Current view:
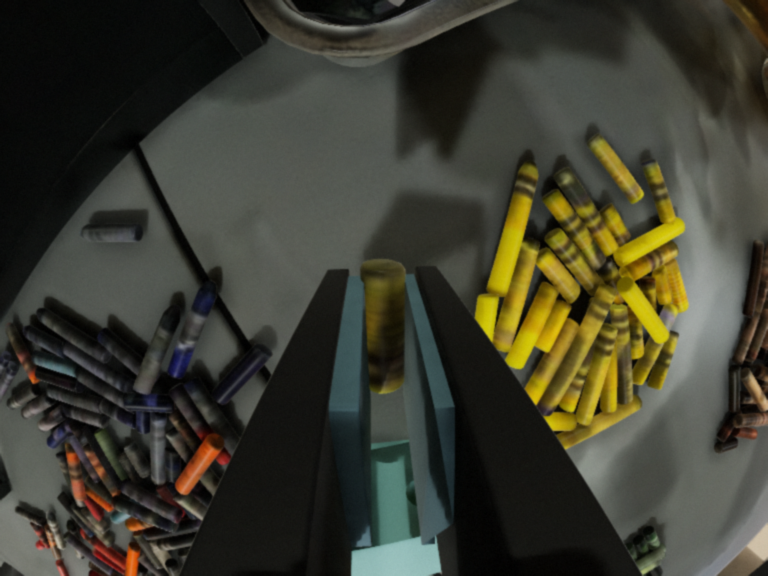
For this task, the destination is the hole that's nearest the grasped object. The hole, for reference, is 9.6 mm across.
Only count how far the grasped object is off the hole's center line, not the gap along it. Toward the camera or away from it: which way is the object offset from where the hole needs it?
Away
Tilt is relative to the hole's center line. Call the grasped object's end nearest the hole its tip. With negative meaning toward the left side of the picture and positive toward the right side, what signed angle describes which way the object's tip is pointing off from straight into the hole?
-2°
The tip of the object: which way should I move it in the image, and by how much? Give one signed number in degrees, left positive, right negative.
-2°
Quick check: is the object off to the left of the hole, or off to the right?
It's off to the left.
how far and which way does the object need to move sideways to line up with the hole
9 mm right
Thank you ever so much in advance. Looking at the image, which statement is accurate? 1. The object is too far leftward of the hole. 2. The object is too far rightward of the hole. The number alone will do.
1
